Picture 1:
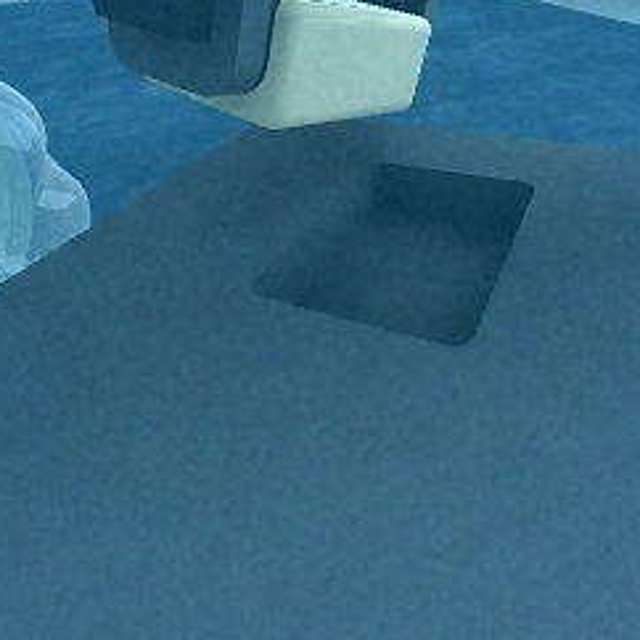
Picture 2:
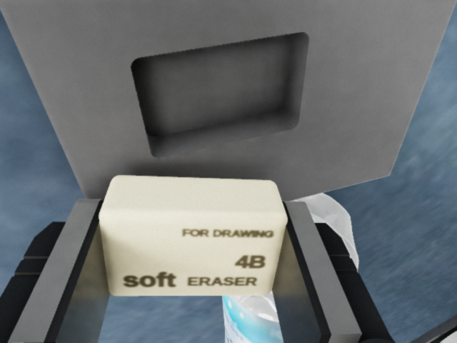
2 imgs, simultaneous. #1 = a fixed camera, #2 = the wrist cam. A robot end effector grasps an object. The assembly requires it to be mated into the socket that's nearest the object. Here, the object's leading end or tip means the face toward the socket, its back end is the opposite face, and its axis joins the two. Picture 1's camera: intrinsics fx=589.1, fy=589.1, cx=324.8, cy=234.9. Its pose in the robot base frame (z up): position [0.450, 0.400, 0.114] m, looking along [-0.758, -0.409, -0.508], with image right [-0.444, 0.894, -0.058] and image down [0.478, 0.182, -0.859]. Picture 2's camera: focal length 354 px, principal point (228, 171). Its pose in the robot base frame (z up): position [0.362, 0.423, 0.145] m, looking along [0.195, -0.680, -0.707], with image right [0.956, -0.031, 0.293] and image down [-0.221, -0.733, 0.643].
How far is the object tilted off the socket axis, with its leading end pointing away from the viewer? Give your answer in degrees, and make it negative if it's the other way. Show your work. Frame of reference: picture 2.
Leading end at (194, 216)
10 mm back along its center line: (194, 242)
If it were straight, that would be at (203, 246)
The difference has a component of 5.6 px toward the viewer
At about 2.5 px/mm, that's 5.6 / 2.5 = 2.2 mm
Its back end leans asin(2.2 / 10) = 13° that way, so its leading end points away from the viewer
Answer: 13
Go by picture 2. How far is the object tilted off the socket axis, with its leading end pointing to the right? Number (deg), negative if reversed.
9
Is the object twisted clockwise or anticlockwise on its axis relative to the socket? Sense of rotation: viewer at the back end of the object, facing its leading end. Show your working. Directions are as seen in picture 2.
Across its leading end, its midline runs from (116, 214) to (268, 217)
Matched to the socket, that would run from (118, 223) to (269, 208)
So it's rolled about 9° clockwise
Answer: clockwise
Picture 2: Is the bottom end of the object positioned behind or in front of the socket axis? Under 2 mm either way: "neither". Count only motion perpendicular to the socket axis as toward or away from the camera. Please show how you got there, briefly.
Picture 2: leading end at (194, 216), socket at (226, 98)
Picture 1: leading end at (289, 98), socket at (408, 231)
Let g be the gap along the axis, d the offset away from picture 2's camera, and s the offset to the right in picture 2
s ≈ -18.9 mm
In picture 2 it looks 21.6 mm out along the axis: 0.57 g + 0.81 d + 0.15 s = 21.6
In picture 1 it looks 21.3 mm out along the axis: 0.86 g + 0.05 d - 0.5 s = 21.3
Solving: g = 12.5 mm, d = 21.3 mm
Answer: behind
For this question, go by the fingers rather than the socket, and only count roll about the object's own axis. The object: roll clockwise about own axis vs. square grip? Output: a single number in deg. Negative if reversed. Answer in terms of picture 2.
1
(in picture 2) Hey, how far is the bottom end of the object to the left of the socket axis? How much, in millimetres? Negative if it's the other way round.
18.9
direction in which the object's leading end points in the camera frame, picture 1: [-0.20, 0.89, 0.41]
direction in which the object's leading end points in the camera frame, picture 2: [-0.08, -0.53, 0.84]
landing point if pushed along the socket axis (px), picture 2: (184, 184)
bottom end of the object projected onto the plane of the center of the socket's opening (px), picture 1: (295, 168)
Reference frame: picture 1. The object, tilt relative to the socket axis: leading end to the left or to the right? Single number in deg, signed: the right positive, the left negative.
-15
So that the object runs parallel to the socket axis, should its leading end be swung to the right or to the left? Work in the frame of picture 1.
right
